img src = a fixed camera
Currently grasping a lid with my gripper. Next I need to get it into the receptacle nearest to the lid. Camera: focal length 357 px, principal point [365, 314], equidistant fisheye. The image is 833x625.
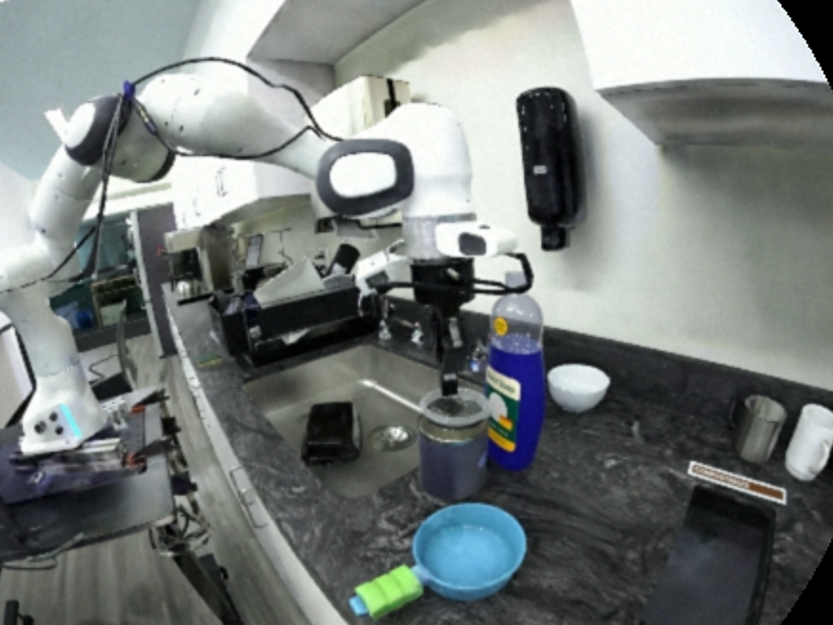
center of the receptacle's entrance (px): [453, 420]
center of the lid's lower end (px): [454, 415]
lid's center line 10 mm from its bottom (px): [455, 408]
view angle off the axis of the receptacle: 57°
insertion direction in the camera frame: [0.11, 0.96, 0.26]
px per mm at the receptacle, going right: 0.8

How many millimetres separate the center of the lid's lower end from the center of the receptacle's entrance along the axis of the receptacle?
Unclear at this size: roughly 0 to 29 mm. A closer look would settle it.
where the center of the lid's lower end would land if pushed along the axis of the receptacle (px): [454, 417]
